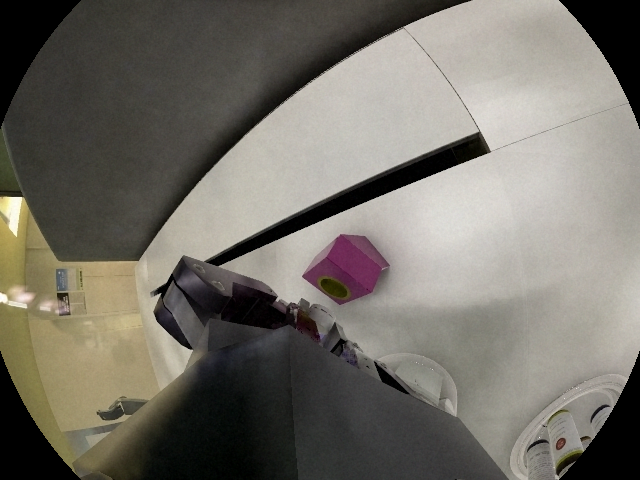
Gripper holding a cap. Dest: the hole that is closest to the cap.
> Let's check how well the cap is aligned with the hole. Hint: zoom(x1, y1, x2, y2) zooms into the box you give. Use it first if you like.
zoom(280, 270, 380, 370)
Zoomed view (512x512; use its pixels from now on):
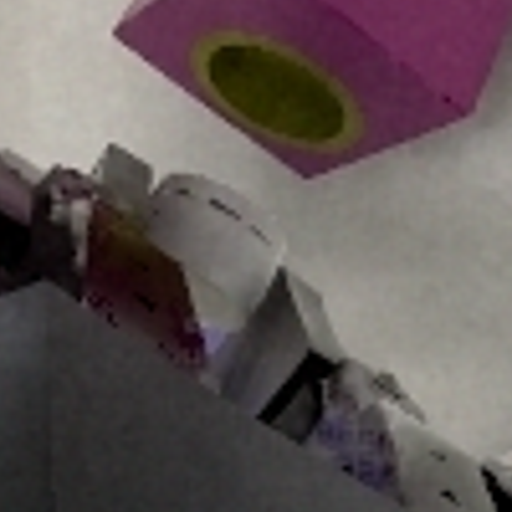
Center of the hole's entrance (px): [275, 94]
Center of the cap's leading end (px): [221, 215]
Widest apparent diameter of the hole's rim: 152 px
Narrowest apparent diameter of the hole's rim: 72 px
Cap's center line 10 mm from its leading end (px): [189, 271]
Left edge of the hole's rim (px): [208, 58]
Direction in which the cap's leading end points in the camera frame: [0.46, -0.64, 0.61]
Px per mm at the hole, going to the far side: 3.1
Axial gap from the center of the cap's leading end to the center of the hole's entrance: 20.2 mm
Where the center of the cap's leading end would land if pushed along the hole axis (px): [281, 108]
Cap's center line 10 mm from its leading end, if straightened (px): [189, 272]
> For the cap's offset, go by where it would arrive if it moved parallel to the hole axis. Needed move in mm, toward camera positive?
2.9 mm
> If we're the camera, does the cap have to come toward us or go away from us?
toward us
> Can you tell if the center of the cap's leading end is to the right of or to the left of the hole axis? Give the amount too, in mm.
Right, 1.8 mm
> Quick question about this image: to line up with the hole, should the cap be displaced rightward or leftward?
It should be displaced leftward.
